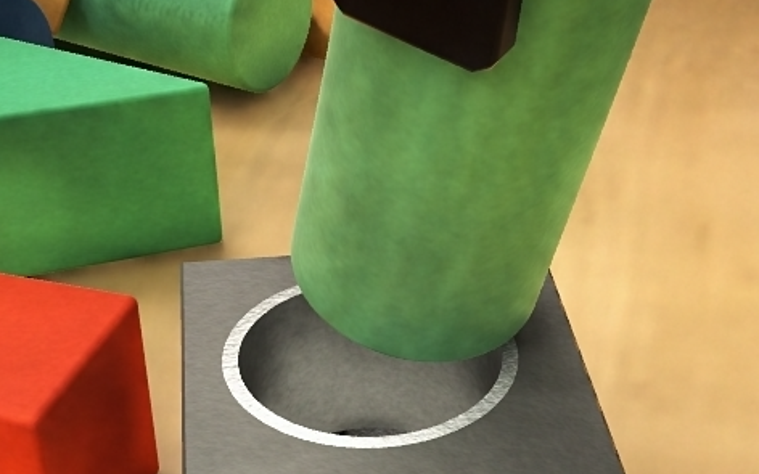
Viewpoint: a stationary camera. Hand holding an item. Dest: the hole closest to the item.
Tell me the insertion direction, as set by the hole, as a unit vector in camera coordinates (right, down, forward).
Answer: [0.01, 0.80, 0.60]
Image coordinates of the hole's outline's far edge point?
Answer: (371, 280)
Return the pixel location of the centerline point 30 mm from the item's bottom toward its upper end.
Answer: (456, 119)
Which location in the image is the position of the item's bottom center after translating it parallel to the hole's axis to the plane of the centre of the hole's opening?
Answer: (414, 305)
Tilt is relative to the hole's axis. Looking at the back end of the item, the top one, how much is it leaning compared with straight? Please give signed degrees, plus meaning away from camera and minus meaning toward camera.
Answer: -14°
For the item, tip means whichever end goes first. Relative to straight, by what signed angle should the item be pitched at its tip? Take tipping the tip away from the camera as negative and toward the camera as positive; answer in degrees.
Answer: +14°
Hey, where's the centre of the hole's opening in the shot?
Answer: (370, 353)
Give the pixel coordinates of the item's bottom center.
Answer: (414, 267)
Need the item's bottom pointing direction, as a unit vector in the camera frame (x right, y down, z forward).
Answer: [-0.18, 0.62, 0.76]
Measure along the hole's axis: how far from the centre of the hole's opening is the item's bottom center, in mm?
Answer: 7.0 mm
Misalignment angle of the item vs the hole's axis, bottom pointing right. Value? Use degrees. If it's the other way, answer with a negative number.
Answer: -11
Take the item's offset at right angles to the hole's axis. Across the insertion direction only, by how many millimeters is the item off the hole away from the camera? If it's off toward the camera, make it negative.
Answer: +12.4 mm
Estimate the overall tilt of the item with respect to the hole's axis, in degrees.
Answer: 18°
